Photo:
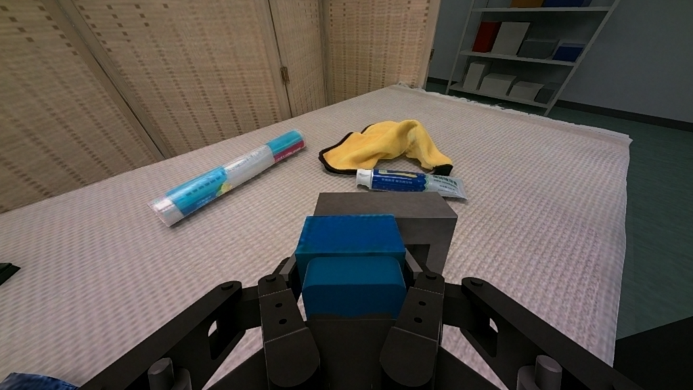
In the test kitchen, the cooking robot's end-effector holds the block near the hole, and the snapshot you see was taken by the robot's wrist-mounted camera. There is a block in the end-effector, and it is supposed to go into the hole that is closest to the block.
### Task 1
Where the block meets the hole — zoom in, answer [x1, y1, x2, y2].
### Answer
[140, 50, 460, 370]
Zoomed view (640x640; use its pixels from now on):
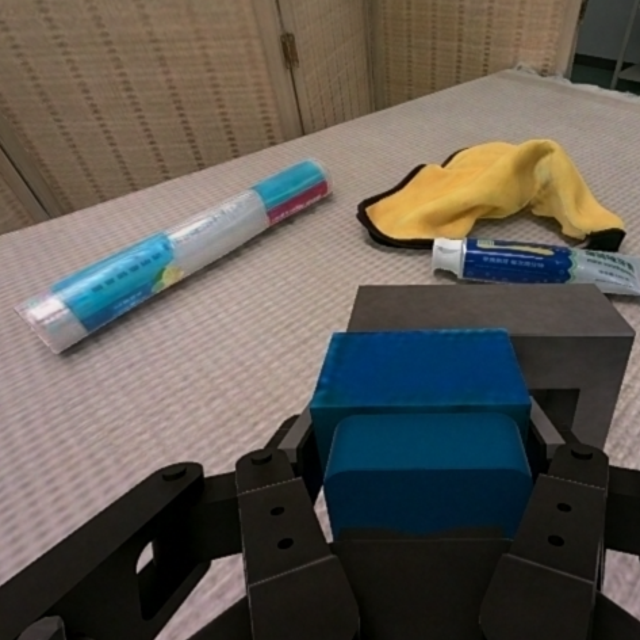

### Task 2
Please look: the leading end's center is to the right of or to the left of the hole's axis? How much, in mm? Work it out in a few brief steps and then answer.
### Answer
Leading end at (421, 397), hole at (493, 447)
Gap along the axis ≈ 4.1 mm
Pushed straight in, it lands at (420, 390)
Its miss has a component of 65.0 px to the left
Scale that way ≈ 2.37 px/mm
Offset = 65.0 / 2.37 = 27.4 mm
So: left, 27.4 mm

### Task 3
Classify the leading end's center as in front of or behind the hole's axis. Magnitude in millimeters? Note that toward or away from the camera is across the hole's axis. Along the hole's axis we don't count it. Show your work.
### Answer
Leading end at (421, 397), hole at (493, 447)
Gap along the axis ≈ 4.1 mm
Pushed straight in, it lands at (420, 390)
Its miss has a component of 63.4 px toward the viewer
Scale that way ≈ 1.76 px/mm
Offset = 63.4 / 1.76 = 36.0 mm
So: in front, 36.0 mm

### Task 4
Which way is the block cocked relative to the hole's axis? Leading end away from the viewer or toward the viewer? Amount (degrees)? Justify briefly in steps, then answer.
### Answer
If it were straight, the block would be seen about 42° from end-on
It's seen about 42° from end-on
Its tail end leans 42 - 42 = 0°
So: 0°

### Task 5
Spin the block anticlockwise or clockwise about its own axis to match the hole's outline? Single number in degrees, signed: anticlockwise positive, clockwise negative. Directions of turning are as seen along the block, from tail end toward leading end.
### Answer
-1
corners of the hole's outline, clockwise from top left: (419, 389), (580, 388), (556, 497), (419, 497)
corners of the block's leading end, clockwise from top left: (332, 331), (506, 328), (495, 453), (350, 455)
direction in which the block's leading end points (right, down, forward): [0.01, -0.47, 0.88]
